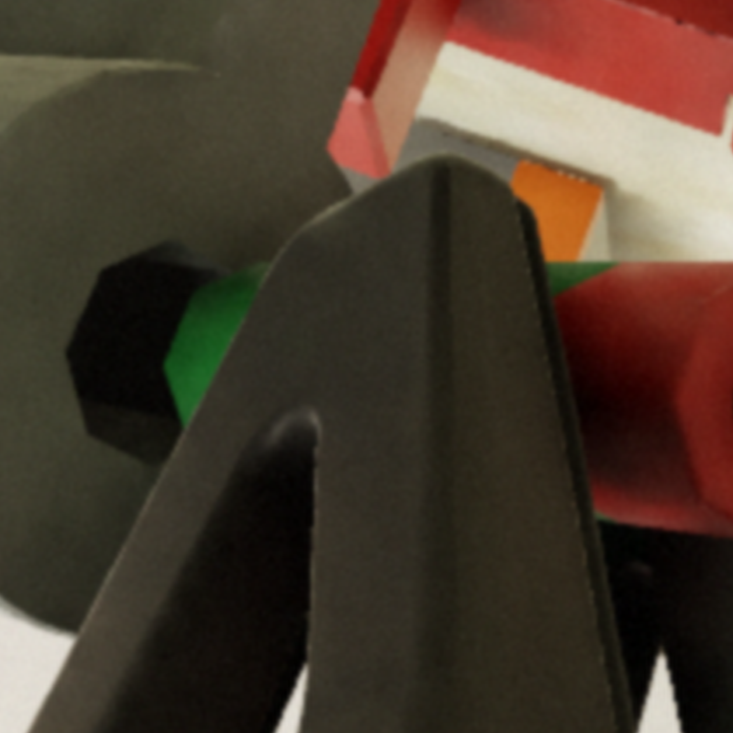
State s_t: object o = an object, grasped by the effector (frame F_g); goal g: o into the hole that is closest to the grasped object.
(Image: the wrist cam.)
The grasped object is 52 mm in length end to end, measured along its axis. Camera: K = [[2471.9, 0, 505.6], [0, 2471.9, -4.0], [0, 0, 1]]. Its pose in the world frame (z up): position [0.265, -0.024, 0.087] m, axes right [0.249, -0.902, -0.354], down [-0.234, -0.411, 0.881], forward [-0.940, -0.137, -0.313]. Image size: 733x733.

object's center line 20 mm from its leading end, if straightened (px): (460, 406)
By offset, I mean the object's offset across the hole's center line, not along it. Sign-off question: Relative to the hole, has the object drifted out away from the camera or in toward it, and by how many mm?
Out away from the camera, 6.3 mm
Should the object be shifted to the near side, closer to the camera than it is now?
Yes
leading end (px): (251, 365)
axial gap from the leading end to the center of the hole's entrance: 0.9 mm
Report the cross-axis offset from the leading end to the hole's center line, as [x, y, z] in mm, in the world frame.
[3.0, 5.2, 1.7]
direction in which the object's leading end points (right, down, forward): [-0.57, 0.09, 0.81]
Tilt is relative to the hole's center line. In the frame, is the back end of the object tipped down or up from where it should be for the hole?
up
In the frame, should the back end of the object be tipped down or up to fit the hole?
down
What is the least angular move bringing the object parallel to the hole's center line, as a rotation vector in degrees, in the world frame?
[-1, -1, -9]
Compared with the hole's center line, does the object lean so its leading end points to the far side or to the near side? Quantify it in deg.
8° to the far side
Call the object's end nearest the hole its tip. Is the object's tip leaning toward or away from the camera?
It's leaning away from the camera.
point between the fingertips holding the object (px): (554, 306)
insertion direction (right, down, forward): [-0.67, -0.01, 0.74]
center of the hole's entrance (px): (162, 352)
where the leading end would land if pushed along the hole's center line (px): (243, 363)
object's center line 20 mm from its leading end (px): (426, 377)
